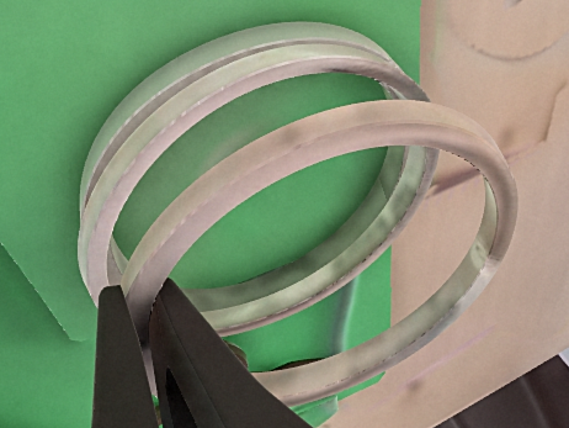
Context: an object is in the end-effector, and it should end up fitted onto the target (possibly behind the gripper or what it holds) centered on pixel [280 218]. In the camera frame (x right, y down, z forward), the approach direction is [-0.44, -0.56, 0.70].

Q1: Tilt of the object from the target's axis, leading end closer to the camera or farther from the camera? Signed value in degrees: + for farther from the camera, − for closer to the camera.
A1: 0

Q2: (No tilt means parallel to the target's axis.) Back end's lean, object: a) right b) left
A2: b

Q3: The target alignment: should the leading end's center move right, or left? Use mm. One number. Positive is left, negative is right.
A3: +3.4

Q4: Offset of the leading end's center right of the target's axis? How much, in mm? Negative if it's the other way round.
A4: +3.4

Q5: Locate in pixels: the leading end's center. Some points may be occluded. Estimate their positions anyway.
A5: (329, 265)

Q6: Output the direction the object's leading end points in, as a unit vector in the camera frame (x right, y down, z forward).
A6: [-0.37, -0.60, 0.70]

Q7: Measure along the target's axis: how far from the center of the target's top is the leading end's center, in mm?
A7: 17.3 mm

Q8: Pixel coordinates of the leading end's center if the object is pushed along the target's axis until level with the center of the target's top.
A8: (293, 210)
